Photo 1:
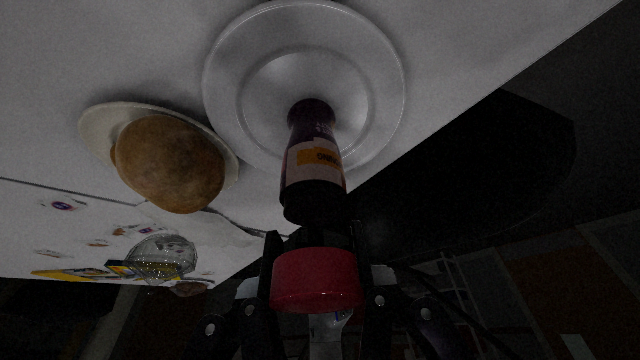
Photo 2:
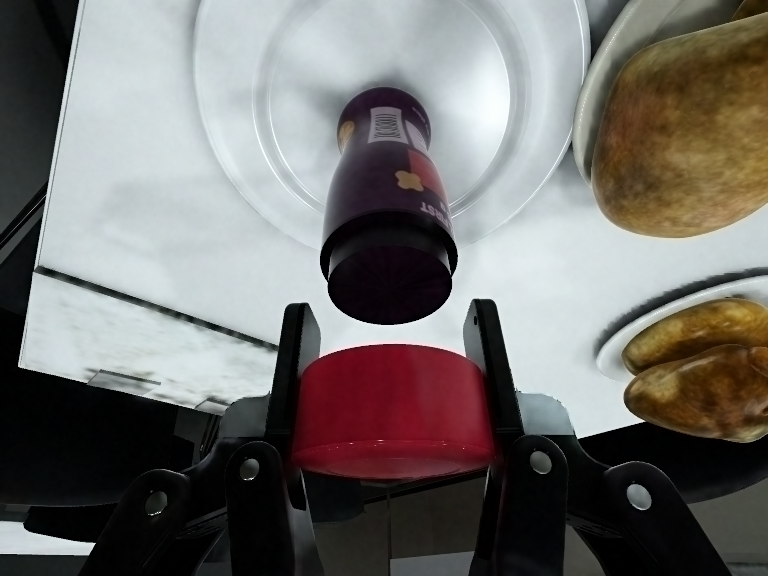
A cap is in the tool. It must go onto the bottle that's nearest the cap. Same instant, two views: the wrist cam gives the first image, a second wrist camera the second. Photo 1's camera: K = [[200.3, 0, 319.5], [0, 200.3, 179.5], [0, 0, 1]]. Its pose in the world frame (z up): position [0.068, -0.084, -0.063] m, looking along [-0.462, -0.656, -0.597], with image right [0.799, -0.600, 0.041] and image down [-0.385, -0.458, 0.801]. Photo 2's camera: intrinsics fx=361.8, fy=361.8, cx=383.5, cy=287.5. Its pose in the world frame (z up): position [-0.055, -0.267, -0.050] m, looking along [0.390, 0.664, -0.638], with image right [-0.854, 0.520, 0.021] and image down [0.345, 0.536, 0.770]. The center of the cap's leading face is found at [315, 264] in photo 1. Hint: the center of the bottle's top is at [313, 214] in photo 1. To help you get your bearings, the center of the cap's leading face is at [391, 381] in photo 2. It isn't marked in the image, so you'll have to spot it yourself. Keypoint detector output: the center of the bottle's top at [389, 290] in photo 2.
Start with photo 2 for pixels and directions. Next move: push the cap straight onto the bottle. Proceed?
No. Tilt the cap's tail end 5° toward the viewer, pivoting on its leading end. Move the cap 0.6 mm to the right. Then guide it straight on.
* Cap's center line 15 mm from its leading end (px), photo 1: [316, 292]
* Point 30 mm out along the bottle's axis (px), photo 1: [314, 259]
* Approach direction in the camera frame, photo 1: [-0.04, -0.80, 0.60]
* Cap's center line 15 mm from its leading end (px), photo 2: [392, 438]
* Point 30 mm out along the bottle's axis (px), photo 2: [393, 371]
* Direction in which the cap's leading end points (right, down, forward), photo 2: [0.00, -0.83, 0.56]
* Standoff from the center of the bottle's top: 33.0 mm
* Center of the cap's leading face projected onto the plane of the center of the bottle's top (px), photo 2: [388, 291]
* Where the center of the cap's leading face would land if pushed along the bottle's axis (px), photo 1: [314, 214]
